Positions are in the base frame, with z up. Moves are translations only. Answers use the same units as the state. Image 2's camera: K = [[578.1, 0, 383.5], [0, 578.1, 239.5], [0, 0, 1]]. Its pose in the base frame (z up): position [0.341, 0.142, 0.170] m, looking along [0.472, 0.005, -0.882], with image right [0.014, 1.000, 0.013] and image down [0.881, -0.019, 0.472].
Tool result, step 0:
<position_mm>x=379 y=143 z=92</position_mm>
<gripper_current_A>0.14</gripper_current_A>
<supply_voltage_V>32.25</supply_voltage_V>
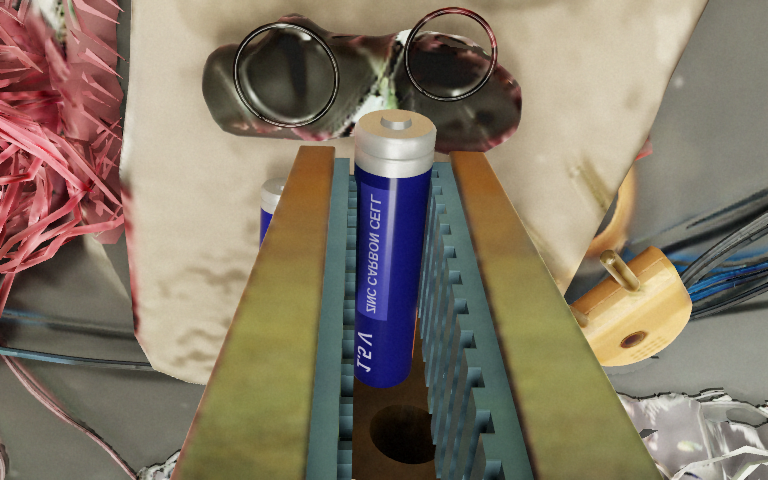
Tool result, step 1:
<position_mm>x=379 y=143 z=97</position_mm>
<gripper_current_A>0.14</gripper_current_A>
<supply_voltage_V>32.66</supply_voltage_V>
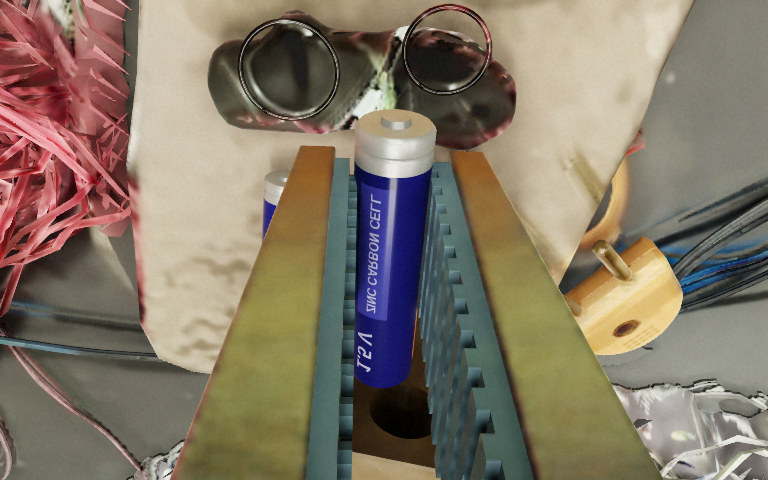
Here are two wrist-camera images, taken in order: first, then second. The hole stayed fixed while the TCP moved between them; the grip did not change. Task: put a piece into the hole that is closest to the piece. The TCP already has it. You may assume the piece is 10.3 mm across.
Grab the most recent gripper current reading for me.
0.14 A

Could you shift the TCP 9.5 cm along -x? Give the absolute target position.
x=284 y=143 z=97
